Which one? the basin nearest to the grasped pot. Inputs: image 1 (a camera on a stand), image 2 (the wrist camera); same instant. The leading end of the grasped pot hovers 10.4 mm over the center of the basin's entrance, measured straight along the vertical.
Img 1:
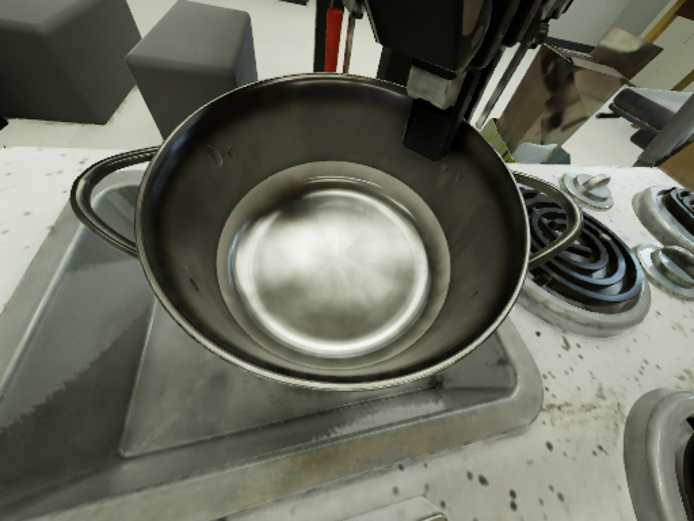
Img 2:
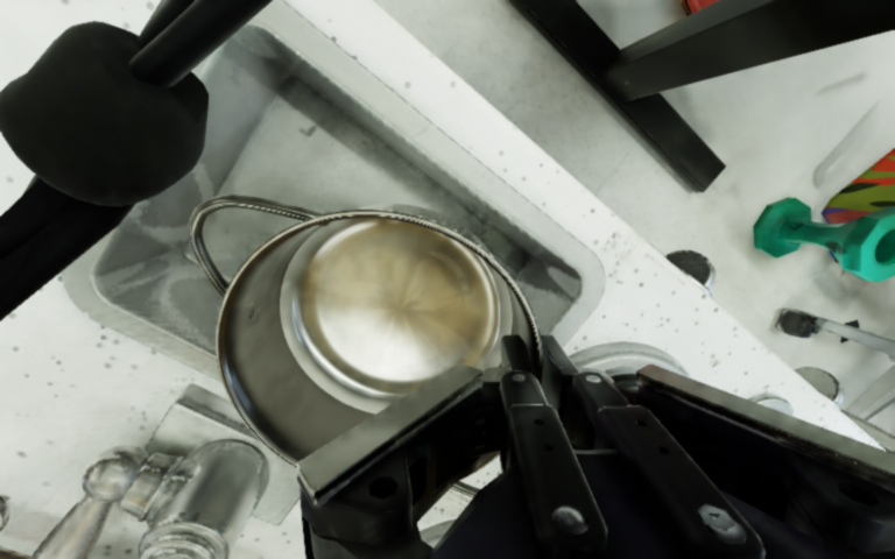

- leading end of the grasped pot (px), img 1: (336, 257)
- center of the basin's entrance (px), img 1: (293, 276)
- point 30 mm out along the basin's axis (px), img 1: (292, 245)
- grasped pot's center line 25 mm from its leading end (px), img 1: (339, 235)
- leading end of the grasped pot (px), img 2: (399, 309)
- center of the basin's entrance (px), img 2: (358, 285)
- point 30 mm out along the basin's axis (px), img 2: (352, 303)
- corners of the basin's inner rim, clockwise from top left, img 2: (238, 7), (592, 281), (437, 468), (81, 289)
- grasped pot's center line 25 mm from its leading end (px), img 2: (392, 330)
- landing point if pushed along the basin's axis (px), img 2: (399, 302)
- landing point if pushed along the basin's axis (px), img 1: (334, 267)

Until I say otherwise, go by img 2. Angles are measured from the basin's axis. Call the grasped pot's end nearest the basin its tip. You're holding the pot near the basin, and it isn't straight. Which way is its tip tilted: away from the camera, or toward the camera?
toward

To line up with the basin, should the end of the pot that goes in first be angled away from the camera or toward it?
away

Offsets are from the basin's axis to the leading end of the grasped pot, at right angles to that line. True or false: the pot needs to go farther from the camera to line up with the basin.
False

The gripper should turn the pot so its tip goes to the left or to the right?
So the tip goes to the left.

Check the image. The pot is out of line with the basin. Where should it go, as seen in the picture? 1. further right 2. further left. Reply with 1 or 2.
2

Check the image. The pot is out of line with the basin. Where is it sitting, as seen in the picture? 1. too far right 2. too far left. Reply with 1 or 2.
1

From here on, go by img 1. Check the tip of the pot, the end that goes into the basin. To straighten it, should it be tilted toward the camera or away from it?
Toward the camera

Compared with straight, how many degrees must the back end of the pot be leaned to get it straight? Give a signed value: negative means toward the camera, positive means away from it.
+8°
